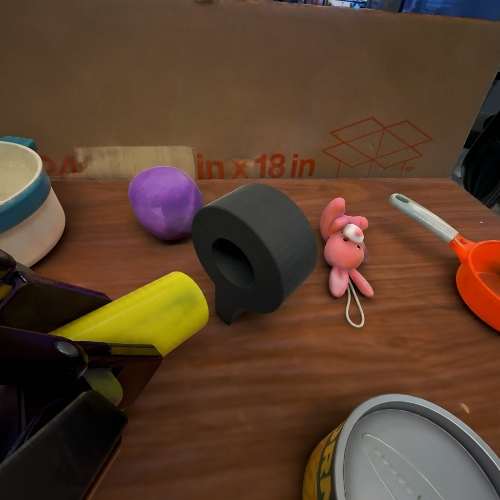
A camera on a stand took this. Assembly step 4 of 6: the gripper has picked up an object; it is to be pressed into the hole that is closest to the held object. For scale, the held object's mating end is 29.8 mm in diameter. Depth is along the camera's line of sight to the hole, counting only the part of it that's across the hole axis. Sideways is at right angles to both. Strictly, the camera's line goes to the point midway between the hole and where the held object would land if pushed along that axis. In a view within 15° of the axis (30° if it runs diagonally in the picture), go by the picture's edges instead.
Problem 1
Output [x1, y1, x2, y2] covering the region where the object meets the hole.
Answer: [70, 220, 270, 420]
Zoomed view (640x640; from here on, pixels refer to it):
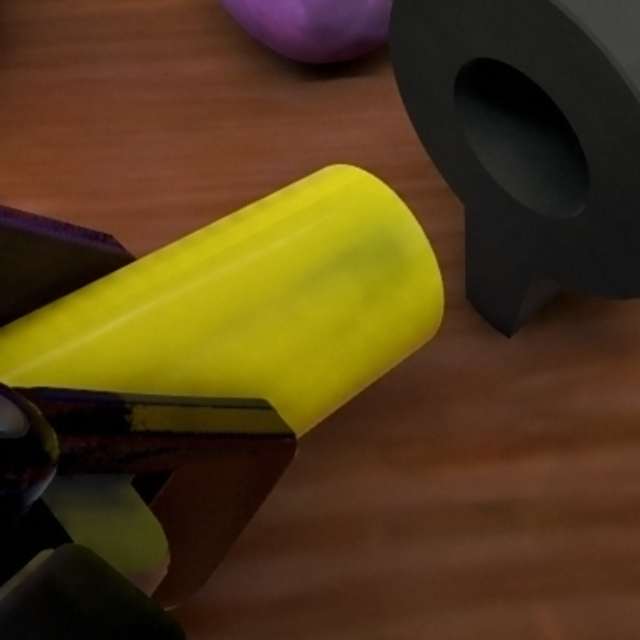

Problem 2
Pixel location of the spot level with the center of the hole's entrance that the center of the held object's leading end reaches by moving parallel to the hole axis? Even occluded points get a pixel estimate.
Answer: [516, 146]

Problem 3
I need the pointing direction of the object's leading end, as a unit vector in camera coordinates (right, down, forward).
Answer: [0.61, -0.34, 0.72]

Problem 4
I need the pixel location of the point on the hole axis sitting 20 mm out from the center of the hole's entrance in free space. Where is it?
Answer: [428, 209]

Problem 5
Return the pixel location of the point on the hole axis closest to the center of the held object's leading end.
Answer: [375, 249]

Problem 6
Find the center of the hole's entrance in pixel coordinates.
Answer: [518, 140]

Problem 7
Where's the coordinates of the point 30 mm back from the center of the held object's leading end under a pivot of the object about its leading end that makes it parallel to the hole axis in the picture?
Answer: [191, 395]

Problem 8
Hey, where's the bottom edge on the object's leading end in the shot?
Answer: [427, 341]

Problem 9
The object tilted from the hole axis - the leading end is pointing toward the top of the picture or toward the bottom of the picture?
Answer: down

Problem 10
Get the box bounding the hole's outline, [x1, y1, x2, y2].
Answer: [454, 57, 590, 218]

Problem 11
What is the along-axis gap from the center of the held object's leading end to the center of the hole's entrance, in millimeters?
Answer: 30 mm

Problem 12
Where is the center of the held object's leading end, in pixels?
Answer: [374, 255]

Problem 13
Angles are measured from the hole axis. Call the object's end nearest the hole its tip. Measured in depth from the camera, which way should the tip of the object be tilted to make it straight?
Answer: Toward the camera
